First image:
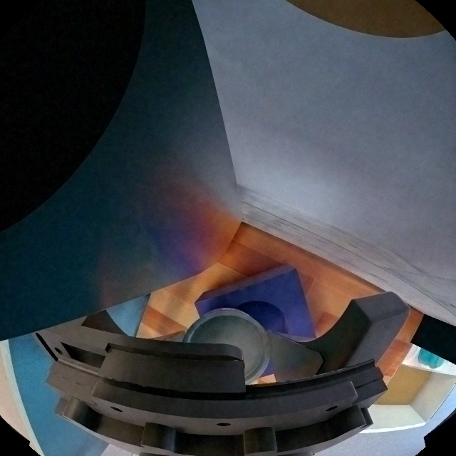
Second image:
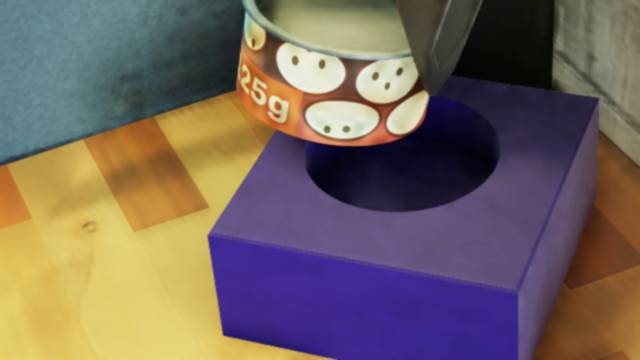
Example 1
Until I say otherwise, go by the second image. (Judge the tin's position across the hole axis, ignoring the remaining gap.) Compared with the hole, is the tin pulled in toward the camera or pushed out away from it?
Pushed out
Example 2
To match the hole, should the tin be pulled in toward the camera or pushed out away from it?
Pulled in
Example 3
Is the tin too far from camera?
Yes
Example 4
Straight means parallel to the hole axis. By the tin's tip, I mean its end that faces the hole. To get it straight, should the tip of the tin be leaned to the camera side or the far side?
Lean it 5° to the far side.
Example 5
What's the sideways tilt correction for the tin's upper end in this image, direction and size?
Left, 13°
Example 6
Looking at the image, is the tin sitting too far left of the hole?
Yes
